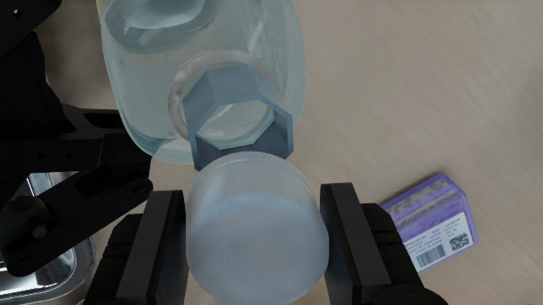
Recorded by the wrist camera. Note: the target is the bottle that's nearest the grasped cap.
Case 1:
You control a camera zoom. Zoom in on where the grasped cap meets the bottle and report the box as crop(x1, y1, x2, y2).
crop(120, 5, 420, 305)
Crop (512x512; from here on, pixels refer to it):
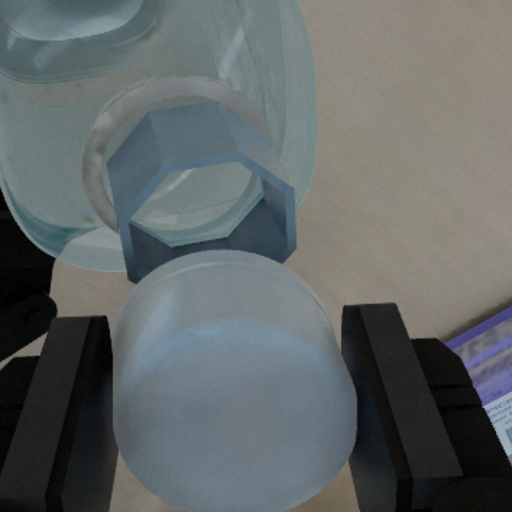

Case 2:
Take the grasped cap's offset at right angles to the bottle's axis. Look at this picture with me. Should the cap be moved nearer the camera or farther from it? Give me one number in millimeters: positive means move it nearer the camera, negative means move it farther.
+13.3 mm

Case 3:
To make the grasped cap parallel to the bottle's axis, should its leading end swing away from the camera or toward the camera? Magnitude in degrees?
Toward, 10 deg

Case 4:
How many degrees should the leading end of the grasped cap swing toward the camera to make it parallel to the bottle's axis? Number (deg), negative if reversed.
10
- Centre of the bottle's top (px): (210, 235)
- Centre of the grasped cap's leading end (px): (222, 346)
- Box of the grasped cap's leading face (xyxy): [112, 248, 331, 433]
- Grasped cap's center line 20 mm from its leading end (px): (224, 432)
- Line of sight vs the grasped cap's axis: 33 deg
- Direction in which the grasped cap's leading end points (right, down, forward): [-0.05, -0.45, 0.89]
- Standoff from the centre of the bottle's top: 8.9 mm
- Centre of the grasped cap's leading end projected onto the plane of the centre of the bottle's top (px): (211, 309)
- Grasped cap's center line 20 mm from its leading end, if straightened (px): (253, 445)
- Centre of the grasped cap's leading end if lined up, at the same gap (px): (222, 270)
